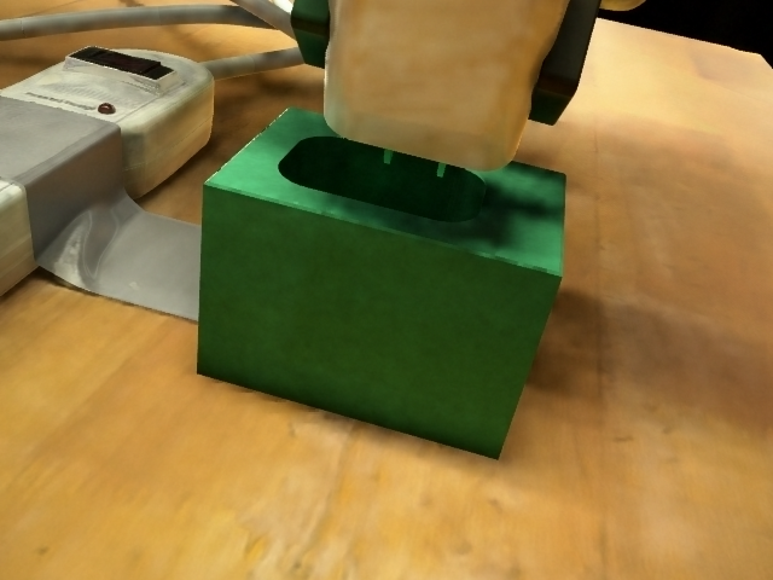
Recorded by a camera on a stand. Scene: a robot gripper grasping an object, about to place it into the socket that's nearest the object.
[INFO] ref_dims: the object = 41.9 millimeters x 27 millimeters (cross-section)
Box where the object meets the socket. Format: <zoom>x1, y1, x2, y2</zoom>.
<zoom>130, 0, 550, 420</zoom>
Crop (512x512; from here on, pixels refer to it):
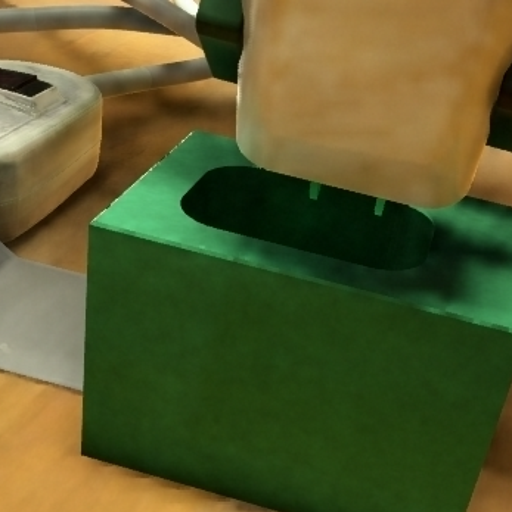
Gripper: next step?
Tilt the object's back end 24 degrees away from the camera, pivoting on its leading end. Twist it 2 degrees clockwise, as seen from its back end. Shift the object 6.3 mm left and 5.8 mm towards the camera. Then push it straight in.
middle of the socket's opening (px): x=310, y=213
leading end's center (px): x=347, y=199
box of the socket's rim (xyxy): [180, 165, 433, 269]
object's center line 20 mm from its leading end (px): x=362, y=120
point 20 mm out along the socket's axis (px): x=329, y=110
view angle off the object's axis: 44 degrees
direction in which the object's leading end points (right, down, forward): [-0.10, 0.55, 0.83]
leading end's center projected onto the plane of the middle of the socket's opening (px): x=345, y=208
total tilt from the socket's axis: 24 degrees
